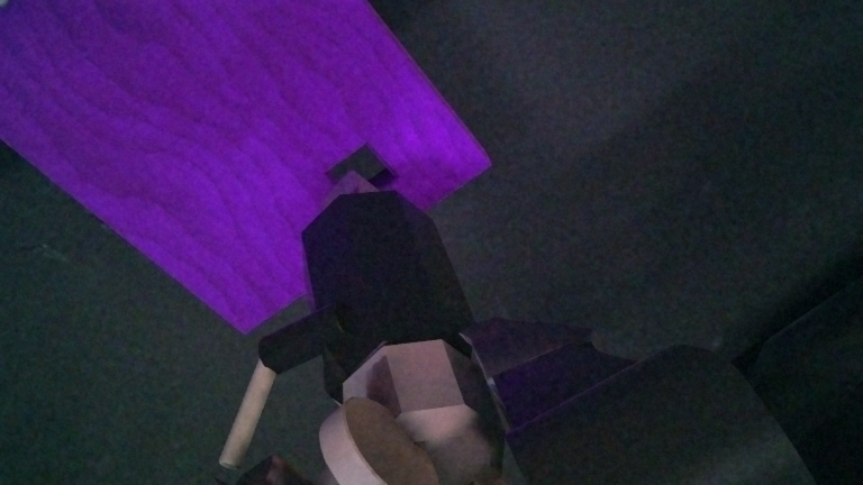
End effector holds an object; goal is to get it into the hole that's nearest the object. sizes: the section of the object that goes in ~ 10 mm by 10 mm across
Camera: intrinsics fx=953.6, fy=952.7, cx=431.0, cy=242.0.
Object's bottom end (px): (350, 189)
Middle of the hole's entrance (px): (360, 176)
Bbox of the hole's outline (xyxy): [323, 144, 396, 207]
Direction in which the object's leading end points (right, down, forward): [-0.21, -0.53, 0.82]
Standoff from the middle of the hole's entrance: 3.5 mm
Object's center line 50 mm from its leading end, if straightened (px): (394, 344)
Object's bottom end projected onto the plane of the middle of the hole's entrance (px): (348, 180)
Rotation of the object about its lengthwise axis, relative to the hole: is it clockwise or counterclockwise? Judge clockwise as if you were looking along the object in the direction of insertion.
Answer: Counterclockwise
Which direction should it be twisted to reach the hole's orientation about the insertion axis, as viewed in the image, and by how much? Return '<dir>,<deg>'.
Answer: clockwise,9
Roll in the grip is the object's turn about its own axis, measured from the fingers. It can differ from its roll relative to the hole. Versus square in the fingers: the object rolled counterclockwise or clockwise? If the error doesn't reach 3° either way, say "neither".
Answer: Counterclockwise
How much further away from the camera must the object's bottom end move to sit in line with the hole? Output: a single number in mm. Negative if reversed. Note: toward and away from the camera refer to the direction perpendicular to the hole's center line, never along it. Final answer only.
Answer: -0.2
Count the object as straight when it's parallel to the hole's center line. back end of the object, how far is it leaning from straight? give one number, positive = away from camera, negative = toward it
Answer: -4°
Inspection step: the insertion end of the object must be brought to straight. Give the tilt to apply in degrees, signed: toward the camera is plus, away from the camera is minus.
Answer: 4°
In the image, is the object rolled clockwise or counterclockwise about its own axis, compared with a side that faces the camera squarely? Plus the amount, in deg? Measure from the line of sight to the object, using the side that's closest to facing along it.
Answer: Counterclockwise, 32°
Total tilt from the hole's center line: 4°
